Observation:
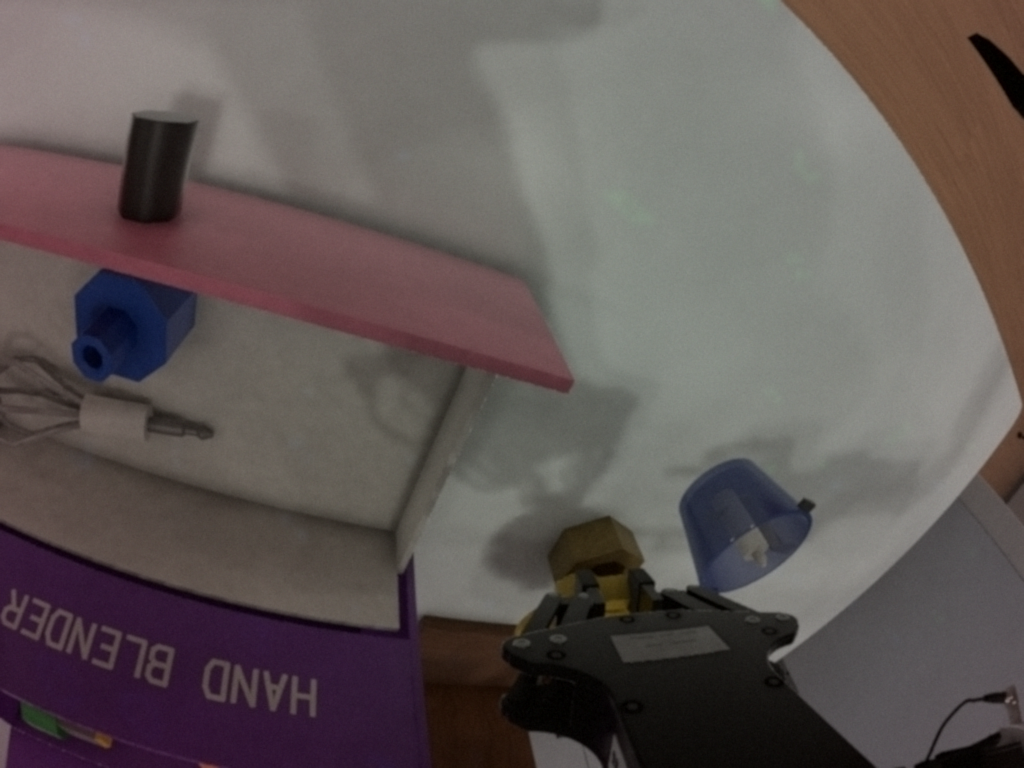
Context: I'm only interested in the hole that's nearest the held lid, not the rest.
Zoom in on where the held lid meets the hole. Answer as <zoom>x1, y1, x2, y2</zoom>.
<zoom>500, 490, 690, 680</zoom>
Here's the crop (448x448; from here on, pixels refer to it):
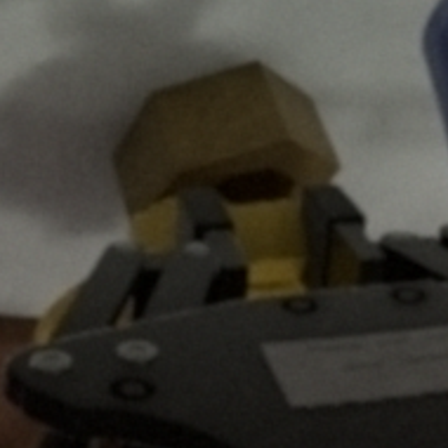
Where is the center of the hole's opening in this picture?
x=239, y=202
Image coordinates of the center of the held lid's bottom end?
x=181, y=225
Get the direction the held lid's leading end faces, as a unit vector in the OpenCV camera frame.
[-0.10, -0.54, 0.84]
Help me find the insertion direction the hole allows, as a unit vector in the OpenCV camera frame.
[-0.17, -0.56, 0.81]
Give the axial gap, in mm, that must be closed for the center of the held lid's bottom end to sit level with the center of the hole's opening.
2.9 mm
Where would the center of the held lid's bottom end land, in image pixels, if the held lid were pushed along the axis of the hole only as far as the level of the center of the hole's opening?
x=178, y=215
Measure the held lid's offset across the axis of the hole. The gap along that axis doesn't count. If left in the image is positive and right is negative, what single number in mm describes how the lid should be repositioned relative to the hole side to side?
-13.5 mm
